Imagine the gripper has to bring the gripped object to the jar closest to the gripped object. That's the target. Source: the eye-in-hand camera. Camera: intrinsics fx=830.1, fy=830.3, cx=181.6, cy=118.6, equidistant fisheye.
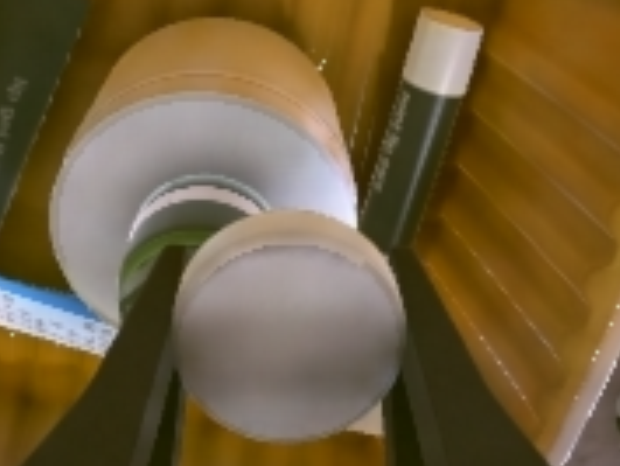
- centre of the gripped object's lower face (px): (287, 316)
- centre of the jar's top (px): (195, 331)
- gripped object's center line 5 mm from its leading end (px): (288, 331)
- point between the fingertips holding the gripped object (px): (287, 268)
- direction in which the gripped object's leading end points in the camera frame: [0.10, -0.19, 0.98]
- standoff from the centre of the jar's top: 14 mm
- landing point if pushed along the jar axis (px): (286, 263)
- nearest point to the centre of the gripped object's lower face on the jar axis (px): (187, 386)

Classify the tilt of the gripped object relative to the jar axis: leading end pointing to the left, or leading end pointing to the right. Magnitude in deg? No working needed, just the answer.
1° right

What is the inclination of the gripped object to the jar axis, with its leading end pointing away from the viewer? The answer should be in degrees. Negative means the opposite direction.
11

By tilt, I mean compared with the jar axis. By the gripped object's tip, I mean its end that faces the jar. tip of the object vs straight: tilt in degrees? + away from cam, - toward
+11°

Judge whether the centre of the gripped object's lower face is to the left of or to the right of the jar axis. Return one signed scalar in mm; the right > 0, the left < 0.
14

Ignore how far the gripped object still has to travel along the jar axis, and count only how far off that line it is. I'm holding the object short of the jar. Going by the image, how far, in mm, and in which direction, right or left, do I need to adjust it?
14 mm, left

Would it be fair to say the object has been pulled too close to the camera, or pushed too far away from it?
pulled

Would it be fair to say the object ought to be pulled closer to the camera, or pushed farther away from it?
pushed
